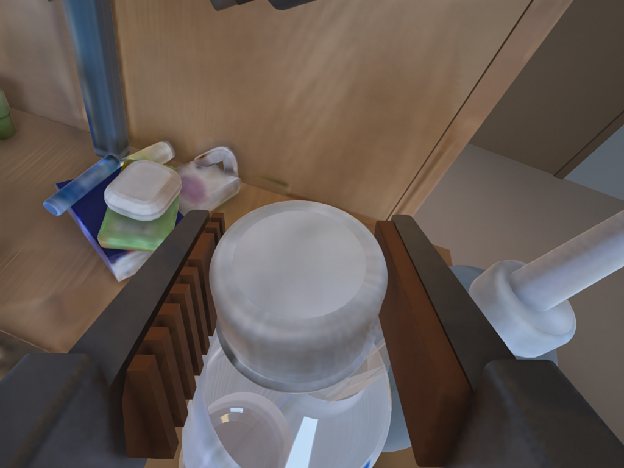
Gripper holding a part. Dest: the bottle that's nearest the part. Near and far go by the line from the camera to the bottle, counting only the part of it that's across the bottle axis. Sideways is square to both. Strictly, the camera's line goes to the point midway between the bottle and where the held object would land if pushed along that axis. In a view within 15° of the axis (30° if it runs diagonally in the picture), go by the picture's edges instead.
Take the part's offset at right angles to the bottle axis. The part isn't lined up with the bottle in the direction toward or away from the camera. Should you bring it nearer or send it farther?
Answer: Farther

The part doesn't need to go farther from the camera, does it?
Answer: Yes, it does.
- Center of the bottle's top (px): [345, 325]
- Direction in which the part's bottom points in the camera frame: [-0.05, 0.65, 0.76]
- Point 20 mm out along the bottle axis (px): [387, 276]
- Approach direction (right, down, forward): [-0.29, 0.62, 0.73]
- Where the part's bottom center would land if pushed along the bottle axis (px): [290, 324]
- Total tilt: 14°
